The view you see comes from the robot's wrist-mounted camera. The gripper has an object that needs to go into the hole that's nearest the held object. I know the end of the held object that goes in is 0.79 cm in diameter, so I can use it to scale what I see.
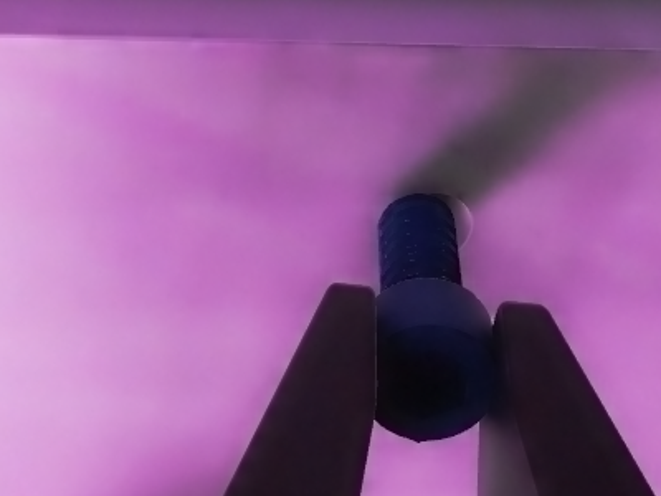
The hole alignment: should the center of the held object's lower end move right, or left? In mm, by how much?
1 mm right
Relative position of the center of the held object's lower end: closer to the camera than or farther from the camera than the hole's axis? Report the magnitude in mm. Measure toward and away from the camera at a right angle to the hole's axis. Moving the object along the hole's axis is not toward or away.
3 mm closer
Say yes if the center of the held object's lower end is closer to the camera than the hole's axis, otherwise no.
yes
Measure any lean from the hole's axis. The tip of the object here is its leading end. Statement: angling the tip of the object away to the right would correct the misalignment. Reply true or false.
false
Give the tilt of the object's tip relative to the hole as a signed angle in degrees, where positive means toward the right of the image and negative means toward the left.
+7°
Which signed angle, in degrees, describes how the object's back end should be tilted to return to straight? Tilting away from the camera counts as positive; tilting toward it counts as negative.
+11°
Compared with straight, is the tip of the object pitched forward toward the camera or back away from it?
The tip is pitched back away from the camera.
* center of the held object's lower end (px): [416, 224]
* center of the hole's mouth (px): [430, 229]
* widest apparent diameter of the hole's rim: 84 px
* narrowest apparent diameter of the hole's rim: 65 px
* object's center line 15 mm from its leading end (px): [422, 304]
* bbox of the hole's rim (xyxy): [388, 194, 470, 262]
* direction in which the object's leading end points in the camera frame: [-0.03, -0.38, 0.92]
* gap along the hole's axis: 3 mm
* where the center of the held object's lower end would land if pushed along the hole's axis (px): [411, 209]
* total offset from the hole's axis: 3 mm
